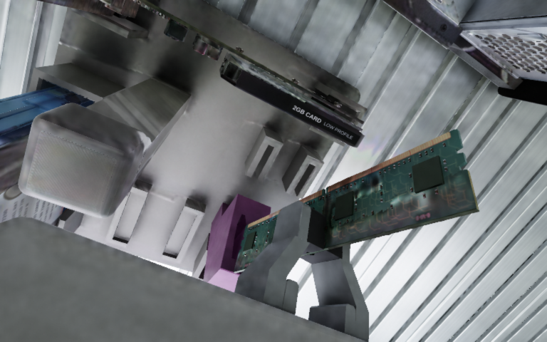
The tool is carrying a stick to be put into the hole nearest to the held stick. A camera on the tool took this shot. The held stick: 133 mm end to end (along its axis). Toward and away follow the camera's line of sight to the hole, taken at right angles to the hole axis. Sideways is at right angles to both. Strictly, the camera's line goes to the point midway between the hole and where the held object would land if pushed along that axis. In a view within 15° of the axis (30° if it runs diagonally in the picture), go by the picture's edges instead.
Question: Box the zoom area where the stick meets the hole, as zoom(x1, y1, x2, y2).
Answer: zoom(180, 90, 430, 340)
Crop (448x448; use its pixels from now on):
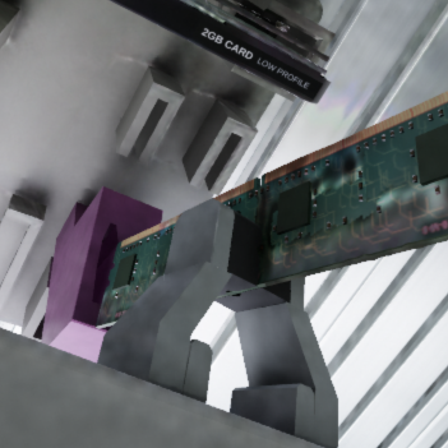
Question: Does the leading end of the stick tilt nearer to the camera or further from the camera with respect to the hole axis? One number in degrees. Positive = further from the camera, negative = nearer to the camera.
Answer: +6
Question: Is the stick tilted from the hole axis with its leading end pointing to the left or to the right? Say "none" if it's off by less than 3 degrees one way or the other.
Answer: left
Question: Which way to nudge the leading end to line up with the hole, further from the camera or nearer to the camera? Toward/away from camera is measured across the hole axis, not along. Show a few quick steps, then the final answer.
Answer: Leading end at (108, 283), hole at (106, 261)
Gap along the axis ≈ 4.5 mm
Pushed straight in, it lands at (103, 289)
Its miss has a component of 22.7 px nearer to the camera
Scale that way ≈ 2.34 px/mm
Offset = 22.7 / 2.34 = 9.7 mm
=> further
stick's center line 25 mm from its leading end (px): (149, 269)
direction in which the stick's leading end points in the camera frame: [-0.59, 0.37, 0.71]
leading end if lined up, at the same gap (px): (111, 255)
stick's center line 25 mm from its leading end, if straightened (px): (139, 249)
